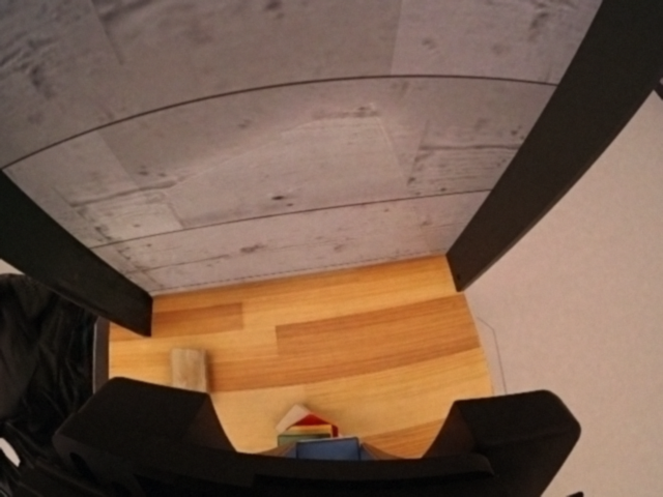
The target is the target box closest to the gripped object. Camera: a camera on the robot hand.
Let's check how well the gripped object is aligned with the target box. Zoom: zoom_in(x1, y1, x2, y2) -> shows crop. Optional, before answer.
zoom_in(250, 327, 420, 497)
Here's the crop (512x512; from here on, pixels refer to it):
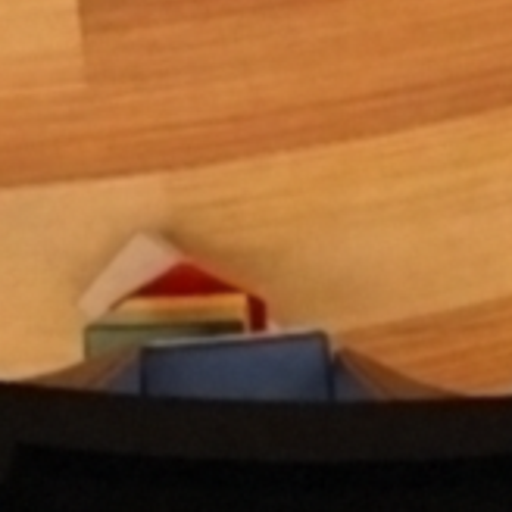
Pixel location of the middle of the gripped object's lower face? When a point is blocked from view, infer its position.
(240, 418)
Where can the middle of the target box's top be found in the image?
(166, 398)
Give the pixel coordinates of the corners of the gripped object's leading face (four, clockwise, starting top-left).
(149, 341), (314, 326), (333, 490), (165, 505)
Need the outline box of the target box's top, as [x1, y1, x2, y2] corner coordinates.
[81, 320, 253, 471]
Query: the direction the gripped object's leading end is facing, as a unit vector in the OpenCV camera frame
[-0.01, 0.52, 0.86]
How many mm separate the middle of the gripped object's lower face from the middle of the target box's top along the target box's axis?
Unclear when looking along the axis: roughly 0 to 15 mm. A side view would settle it.
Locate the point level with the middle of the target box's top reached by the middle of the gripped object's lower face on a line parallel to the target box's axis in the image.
(240, 410)
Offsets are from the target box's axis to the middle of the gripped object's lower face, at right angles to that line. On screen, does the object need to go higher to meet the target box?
Yes
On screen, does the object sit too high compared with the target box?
No
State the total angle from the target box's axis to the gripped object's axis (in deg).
6°
